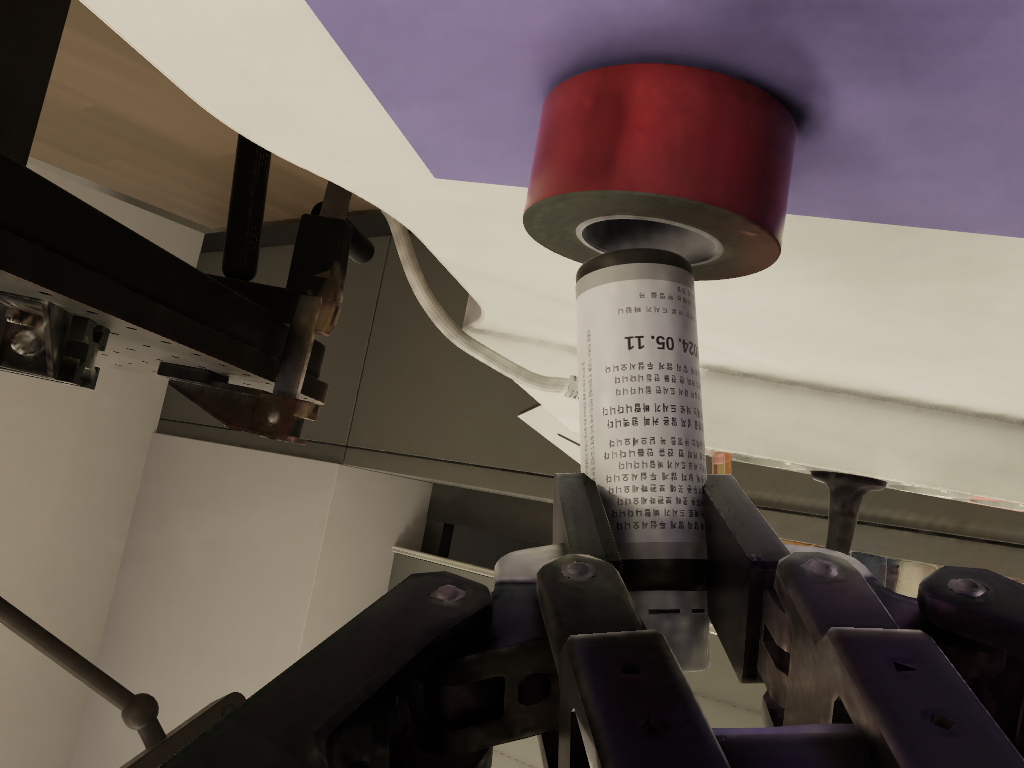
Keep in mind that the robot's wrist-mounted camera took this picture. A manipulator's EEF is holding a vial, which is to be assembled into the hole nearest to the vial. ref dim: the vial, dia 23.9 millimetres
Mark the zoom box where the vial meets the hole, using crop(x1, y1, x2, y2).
crop(280, 130, 890, 740)
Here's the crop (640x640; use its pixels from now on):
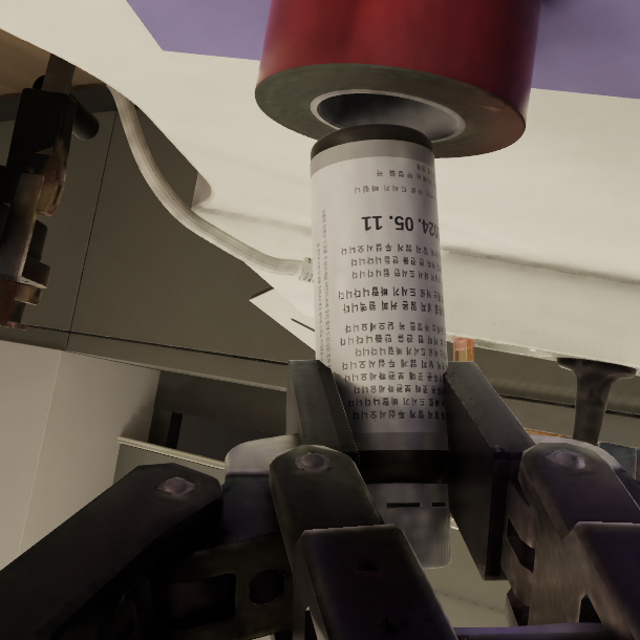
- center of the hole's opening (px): (386,118)
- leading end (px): (370,144)
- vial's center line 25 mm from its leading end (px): (376,268)
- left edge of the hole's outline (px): (317,108)
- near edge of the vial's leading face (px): (373,120)
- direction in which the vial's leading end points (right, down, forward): [-0.01, -0.97, 0.24]
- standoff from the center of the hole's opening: 4.8 mm
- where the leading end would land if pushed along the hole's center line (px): (374,121)
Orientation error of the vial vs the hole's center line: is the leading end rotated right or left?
left
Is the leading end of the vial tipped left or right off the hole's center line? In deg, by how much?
11° left
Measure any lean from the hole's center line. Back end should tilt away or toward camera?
away
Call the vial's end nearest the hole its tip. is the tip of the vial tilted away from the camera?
yes
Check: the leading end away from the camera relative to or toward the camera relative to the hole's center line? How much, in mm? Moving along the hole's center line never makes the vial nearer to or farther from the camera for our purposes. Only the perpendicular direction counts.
2.5 mm away
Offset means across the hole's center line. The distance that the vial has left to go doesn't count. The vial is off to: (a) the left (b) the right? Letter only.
a
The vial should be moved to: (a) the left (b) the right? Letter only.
b
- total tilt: 13°
